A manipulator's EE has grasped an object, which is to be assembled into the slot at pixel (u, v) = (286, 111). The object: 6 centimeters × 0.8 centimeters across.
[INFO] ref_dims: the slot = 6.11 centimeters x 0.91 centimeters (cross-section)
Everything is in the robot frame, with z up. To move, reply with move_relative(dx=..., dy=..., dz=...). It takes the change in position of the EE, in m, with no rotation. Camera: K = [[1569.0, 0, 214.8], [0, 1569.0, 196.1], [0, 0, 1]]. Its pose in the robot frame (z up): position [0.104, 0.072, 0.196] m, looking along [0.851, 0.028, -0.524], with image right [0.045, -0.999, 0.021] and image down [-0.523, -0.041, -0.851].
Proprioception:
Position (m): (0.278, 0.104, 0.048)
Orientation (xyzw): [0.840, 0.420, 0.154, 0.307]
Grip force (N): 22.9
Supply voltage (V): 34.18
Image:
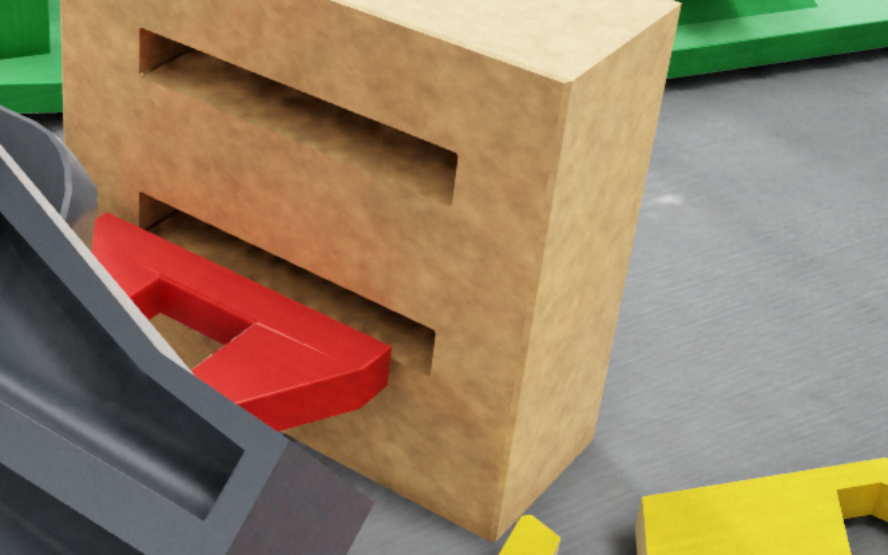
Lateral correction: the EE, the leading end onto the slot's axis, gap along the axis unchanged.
move_relative(dx=-0.003, dy=-0.004, dz=0.035)
